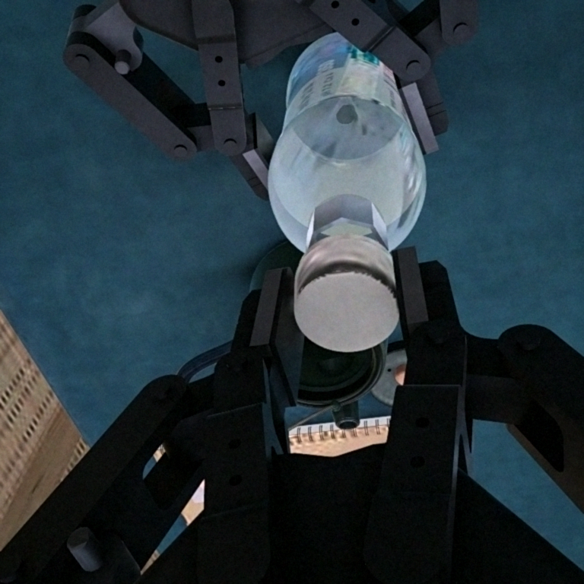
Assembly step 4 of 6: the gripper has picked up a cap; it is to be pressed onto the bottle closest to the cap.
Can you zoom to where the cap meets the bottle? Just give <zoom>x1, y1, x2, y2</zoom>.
<zoom>260, 190, 430, 360</zoom>
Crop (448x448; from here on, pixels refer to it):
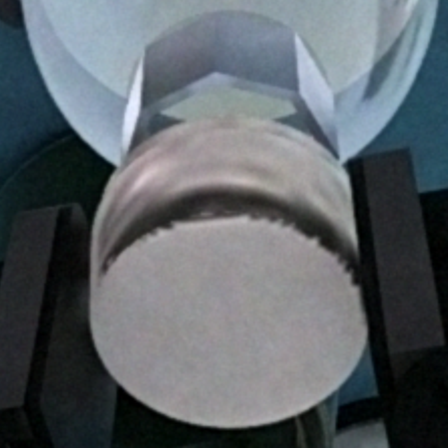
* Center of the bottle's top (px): (228, 169)
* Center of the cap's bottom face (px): (229, 224)
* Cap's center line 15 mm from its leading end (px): (229, 304)
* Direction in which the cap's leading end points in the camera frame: [0.06, -0.59, 0.80]
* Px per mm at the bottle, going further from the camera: 7.3
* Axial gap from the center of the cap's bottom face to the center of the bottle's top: 5.8 mm
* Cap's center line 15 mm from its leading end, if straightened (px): (229, 302)
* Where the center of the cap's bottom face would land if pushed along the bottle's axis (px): (229, 197)
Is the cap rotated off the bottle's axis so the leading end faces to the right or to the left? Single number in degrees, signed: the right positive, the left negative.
-0.3
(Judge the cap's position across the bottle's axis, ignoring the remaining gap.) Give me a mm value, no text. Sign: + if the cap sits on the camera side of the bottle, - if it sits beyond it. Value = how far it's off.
-3.9
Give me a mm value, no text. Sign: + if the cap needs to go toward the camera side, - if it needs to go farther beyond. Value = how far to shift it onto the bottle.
3.9
